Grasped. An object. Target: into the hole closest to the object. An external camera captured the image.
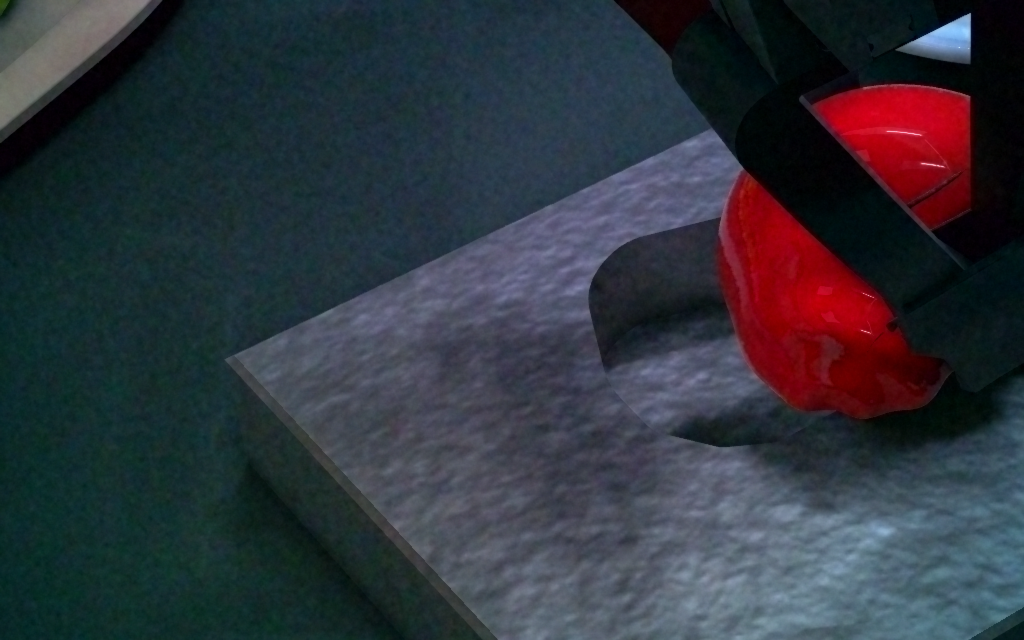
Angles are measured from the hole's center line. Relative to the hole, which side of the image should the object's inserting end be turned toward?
Left

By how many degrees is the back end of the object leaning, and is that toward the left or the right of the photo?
7°, toward the left.

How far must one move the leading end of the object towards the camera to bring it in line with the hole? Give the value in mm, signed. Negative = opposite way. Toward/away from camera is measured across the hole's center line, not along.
-6.2

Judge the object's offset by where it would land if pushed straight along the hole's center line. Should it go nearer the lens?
No

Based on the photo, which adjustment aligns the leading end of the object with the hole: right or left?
left

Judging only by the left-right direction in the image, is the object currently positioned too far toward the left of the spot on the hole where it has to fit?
No
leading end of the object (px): [902, 287]
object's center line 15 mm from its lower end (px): [887, 204]
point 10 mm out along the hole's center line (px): [762, 264]
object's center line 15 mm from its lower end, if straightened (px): [901, 203]
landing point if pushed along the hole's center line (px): [902, 340]
